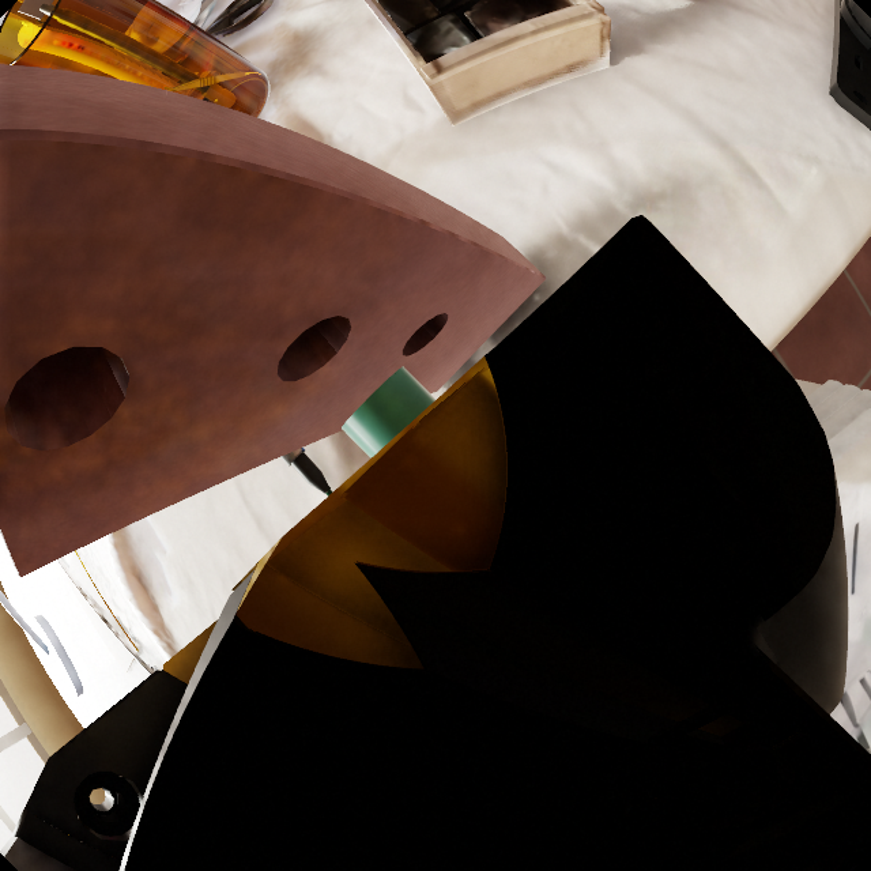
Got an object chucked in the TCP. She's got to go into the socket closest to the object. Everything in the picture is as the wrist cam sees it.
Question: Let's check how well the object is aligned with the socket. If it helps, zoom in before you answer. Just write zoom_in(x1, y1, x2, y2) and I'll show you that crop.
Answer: zoom_in(230, 240, 460, 470)
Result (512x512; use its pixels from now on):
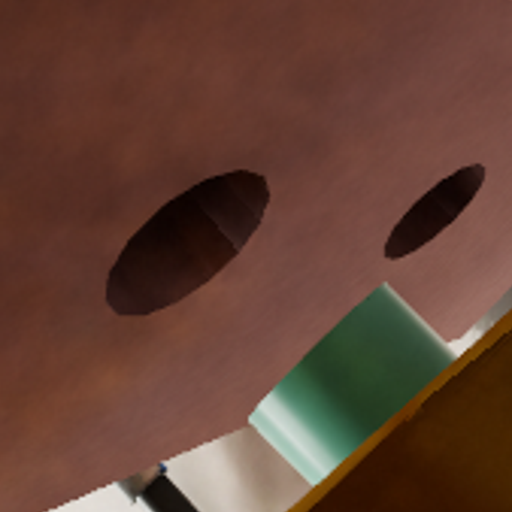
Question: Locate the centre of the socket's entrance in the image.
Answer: (189, 246)
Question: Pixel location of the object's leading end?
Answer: (313, 349)
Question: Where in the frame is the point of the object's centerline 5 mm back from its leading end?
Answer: (358, 395)
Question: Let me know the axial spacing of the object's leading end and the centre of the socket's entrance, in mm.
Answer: 14.9 mm
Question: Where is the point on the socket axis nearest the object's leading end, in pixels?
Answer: (297, 374)
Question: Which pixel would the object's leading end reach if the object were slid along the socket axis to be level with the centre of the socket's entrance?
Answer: (202, 218)
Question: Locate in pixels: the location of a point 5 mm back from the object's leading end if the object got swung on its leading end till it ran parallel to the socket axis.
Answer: (354, 397)
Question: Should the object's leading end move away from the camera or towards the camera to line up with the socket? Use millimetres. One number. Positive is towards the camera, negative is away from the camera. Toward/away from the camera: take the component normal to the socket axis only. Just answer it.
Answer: -2.5
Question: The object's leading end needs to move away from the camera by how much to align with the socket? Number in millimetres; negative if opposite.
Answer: 2.5
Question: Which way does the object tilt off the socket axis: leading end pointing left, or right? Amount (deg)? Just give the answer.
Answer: Left, 4°
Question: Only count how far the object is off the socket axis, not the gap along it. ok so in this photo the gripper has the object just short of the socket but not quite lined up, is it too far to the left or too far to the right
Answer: too far to the right
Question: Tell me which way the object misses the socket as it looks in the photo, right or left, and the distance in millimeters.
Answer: Right, 2.3 millimeters
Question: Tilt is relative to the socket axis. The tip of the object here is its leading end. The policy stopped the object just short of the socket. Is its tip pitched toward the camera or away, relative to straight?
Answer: Its tip is pitched toward the camera.
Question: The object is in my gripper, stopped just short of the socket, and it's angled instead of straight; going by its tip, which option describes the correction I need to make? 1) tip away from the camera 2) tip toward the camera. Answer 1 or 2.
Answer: 1
